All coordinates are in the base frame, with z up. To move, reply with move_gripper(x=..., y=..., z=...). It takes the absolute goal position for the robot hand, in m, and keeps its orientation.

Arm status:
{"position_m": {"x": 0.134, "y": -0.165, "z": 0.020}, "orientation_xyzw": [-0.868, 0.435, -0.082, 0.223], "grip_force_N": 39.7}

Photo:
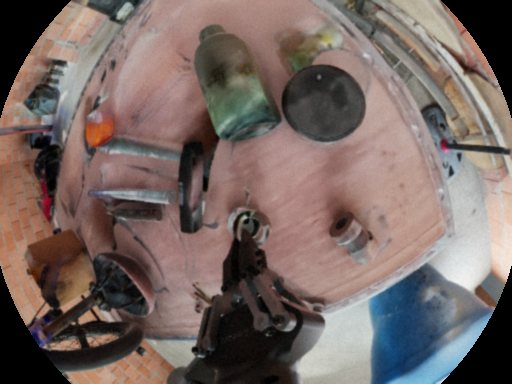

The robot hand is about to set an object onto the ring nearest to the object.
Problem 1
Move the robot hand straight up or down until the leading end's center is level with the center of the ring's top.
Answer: move_gripper(x=0.134, y=-0.165, z=0.014)
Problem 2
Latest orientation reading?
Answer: [-0.868, 0.435, -0.082, 0.223]
